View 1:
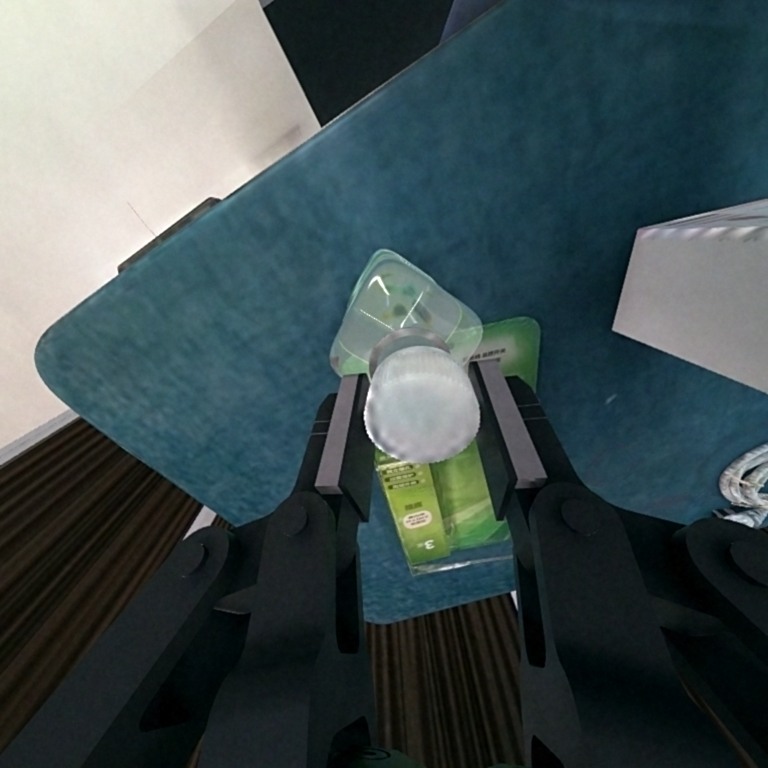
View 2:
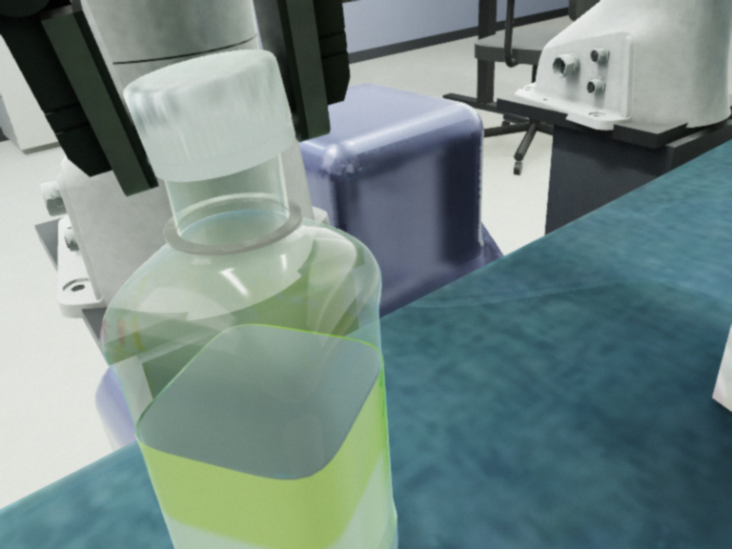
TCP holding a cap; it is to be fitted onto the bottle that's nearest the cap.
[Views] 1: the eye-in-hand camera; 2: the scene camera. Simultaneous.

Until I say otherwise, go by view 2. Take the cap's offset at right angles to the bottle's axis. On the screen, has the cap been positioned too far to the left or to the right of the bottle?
It has been positioned too far to the right.
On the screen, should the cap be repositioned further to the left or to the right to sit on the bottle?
It should be repositioned further to the left.
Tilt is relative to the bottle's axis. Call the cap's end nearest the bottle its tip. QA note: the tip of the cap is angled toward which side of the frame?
Right
